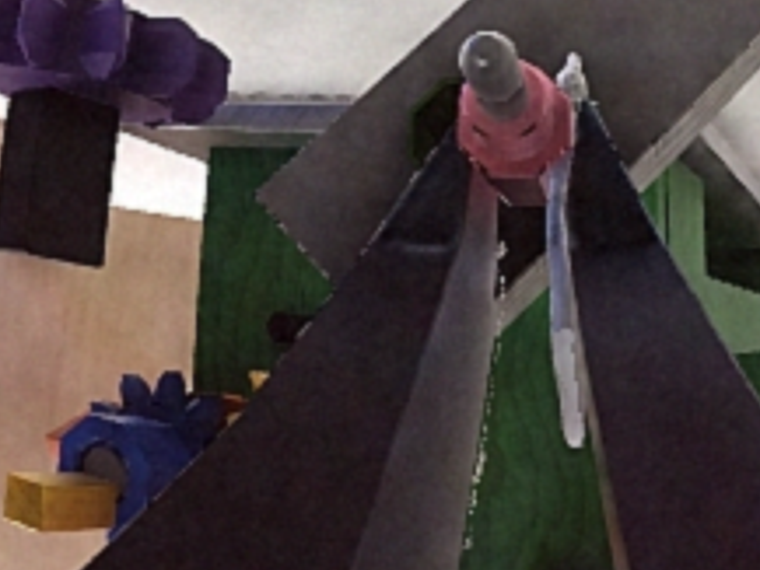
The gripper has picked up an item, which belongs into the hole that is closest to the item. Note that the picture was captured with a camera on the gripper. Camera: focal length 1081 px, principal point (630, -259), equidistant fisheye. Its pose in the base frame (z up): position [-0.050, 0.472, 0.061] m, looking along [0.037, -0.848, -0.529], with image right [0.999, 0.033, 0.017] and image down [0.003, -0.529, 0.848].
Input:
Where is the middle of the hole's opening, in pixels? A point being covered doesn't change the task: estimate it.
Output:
(467, 135)

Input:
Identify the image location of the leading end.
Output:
(530, 160)

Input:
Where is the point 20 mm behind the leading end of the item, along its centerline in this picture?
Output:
(513, 120)

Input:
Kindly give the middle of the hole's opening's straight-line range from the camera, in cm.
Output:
11.9 cm

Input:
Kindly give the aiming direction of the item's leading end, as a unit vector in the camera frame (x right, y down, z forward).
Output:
[-0.01, 0.53, 0.85]

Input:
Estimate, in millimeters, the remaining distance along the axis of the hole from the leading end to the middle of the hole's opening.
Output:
Can't tell exactly from nearly end-on: probably 0 to 6 mm. A side view would help.

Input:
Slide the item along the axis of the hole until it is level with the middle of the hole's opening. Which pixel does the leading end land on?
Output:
(531, 164)

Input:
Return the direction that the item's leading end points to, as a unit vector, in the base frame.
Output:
[0.02, -1.00, 0.01]

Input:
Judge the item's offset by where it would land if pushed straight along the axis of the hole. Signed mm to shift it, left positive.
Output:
7.0 mm

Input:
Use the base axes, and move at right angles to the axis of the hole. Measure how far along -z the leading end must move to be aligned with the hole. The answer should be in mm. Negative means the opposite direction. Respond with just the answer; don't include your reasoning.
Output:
3.1

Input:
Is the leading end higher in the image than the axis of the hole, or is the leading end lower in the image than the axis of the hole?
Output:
lower

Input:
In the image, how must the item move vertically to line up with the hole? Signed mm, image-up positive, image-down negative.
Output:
+3.0 mm

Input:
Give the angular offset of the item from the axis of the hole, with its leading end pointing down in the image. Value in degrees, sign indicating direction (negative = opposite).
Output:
0

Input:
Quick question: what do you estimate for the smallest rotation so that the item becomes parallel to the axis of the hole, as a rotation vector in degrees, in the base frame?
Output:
[0, 0, -1]

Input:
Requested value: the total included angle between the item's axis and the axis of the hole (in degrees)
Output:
1
